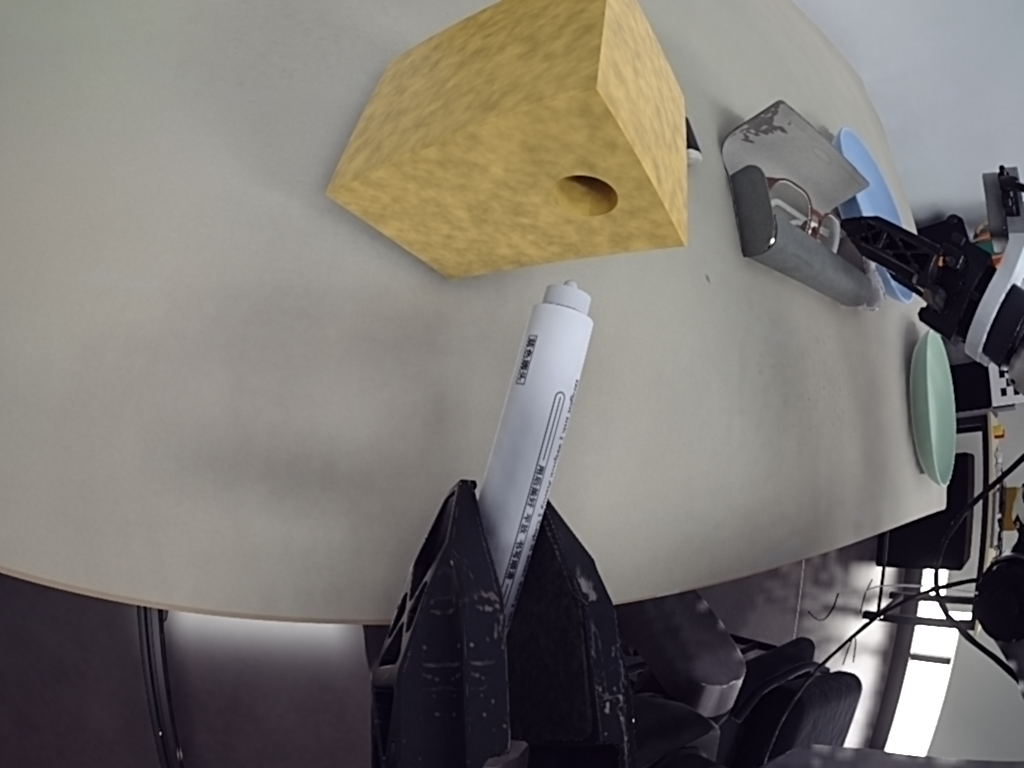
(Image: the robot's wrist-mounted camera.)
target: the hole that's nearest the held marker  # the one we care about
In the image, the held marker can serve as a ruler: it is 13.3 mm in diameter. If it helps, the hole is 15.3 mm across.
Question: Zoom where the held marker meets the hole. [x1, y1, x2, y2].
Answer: [360, 110, 750, 500]
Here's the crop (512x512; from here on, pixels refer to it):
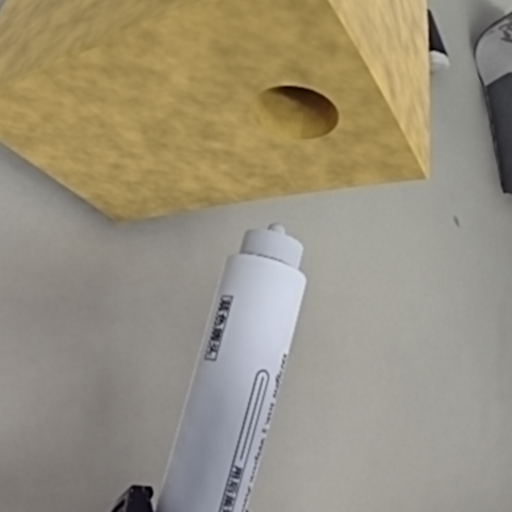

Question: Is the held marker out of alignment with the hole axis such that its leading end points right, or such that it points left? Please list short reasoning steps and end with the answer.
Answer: Leading end at (278, 223)
30 mm back along its center line: (230, 403)
If it were straight, that would be at (249, 404)
The difference has a component of 19.8 px left
At about 6.64 px/mm, that's 19.8 / 6.64 = 3.0 mm
Its tail end leans asin(3.0 / 30) = 6° that way, so its leading end points right
=> right

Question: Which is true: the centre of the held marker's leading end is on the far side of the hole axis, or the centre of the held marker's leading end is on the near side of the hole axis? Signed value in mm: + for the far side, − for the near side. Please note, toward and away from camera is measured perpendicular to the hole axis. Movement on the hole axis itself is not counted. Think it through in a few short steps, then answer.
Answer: Leading end at (278, 223), hole at (294, 113)
Gap along the axis ≈ 20.3 mm
Pushed straight in, it lands at (292, 124)
Its miss has a component of 10.6 px to the far side
Scale that way ≈ 3.38 px/mm
Offset = 10.6 / 3.38 = 3.1 mm
=> 3.1

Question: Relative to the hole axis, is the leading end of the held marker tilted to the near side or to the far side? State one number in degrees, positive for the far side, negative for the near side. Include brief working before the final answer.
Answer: If it were straight, the held marker would be seen about 63° from end-on
It's seen about 70° from end-on
Its tail end leans 70 - 63 = 7° to the far side, so its leading end points to the near side
=> -7

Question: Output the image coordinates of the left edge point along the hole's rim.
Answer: (250, 107)

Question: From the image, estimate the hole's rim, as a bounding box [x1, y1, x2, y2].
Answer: [250, 85, 338, 139]

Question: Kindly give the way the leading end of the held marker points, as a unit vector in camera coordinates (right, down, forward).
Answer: [0.27, -0.96, 0.11]
